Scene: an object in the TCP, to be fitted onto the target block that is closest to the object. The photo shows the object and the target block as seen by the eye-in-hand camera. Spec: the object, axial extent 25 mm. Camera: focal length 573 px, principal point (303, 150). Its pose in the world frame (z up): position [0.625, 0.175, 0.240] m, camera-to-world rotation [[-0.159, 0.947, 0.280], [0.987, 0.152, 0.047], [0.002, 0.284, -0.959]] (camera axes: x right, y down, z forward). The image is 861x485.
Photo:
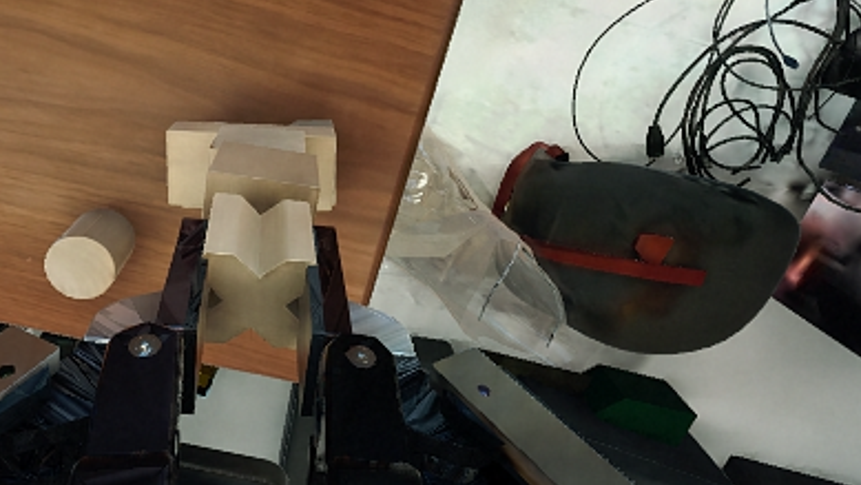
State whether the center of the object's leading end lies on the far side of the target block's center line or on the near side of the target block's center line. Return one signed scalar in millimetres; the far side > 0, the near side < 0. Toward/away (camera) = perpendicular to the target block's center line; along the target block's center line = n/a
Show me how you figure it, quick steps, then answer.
Leading end at (257, 237), target block at (256, 230)
Gap along the axis ≈ 4.2 mm
Pushed straight on, it lands at (258, 230)
Its miss has a component of 0.4 px to the near side
Scale that way ≈ 3.55 px/mm
Offset = 0.4 / 3.55 = 0.1 mm
So: -0.1

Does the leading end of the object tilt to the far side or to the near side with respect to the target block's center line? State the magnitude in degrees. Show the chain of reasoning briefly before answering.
Leading end at (257, 237)
20 mm back along its center line: (255, 288)
If it were straight, that would be at (250, 277)
The difference has a component of 11.1 px to the far side
At about 4.07 px/mm, that's 11.1 / 4.07 = 2.7 mm
Its tail end leans asin(2.7 / 20) = 8° that way, so its leading end points to the near side
So: 8° to the near side

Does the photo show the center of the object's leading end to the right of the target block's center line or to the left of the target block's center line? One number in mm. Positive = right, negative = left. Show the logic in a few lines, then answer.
Leading end at (257, 237), target block at (256, 230)
Gap along the axis ≈ 4.2 mm
Pushed straight on, it lands at (258, 230)
Its miss has a component of 1.9 px right
Scale that way ≈ 3.87 px/mm
Offset = 1.9 / 3.87 = 0.5 mm
So: 0.5

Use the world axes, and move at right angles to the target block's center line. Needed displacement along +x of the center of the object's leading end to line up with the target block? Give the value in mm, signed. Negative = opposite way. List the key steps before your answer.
Move right ≈ -0.5 mm, along [0.02, 1.00, 0.00]
Move to the far side ≈ 0.1 mm, along [1.00, -0.02, 0.00]
x: -0.5 × 0.02 + 0.1 × 1.0 = 0.1 mm
So: 0.1

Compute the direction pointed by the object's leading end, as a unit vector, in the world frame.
[-0.14, -0.07, -0.99]

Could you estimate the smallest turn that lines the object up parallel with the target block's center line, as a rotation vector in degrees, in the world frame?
[4, -8, 0]

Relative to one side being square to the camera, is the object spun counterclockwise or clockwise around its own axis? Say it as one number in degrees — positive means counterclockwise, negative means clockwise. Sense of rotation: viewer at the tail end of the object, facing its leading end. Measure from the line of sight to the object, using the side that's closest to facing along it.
-4

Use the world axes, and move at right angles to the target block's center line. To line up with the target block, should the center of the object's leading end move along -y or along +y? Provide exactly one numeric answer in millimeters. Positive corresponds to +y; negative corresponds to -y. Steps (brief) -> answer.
Move right ≈ -0.5 mm, along [0.02, 1.00, 0.00]
Move to the far side ≈ 0.1 mm, along [1.00, -0.02, 0.00]
y: -0.5 × 1.0 + 0.1 × -0.02 = -0.5 mm
So: -0.5
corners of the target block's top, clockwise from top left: (206, 170), (321, 187), (303, 287), (194, 272)
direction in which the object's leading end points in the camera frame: [-0.05, -0.42, 0.91]
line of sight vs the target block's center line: 25°
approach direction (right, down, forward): [0.00, -0.28, 0.96]
